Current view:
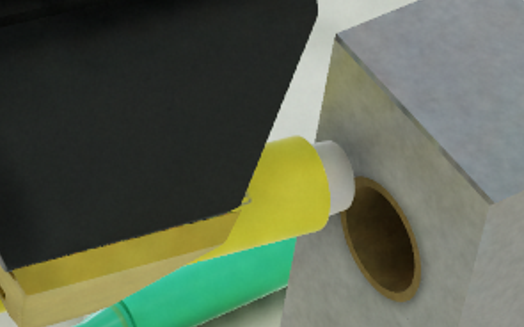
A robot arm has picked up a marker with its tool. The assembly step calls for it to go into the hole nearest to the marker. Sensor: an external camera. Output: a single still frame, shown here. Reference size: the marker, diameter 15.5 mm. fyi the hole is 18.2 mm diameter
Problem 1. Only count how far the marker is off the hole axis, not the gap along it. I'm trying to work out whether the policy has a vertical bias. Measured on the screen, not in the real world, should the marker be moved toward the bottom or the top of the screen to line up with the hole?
Bottom

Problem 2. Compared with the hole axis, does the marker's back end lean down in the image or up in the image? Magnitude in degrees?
8° up

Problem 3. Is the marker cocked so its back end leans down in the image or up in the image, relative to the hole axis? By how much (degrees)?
8° up

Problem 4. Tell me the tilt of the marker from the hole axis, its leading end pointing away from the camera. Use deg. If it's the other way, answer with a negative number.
-3

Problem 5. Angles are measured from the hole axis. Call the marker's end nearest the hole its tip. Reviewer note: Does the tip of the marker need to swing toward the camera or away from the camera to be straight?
The tip needs to swing 3° away from the camera.

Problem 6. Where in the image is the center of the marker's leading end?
(338, 174)

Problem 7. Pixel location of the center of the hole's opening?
(379, 239)

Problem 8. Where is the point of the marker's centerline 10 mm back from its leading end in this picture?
(282, 189)

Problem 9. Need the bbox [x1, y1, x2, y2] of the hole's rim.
[346, 186, 414, 292]

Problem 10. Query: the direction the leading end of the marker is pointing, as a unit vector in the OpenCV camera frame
[0.89, -0.24, 0.38]

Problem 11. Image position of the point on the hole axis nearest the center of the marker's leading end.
(369, 244)

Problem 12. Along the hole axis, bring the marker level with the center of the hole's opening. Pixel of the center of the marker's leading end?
(349, 170)
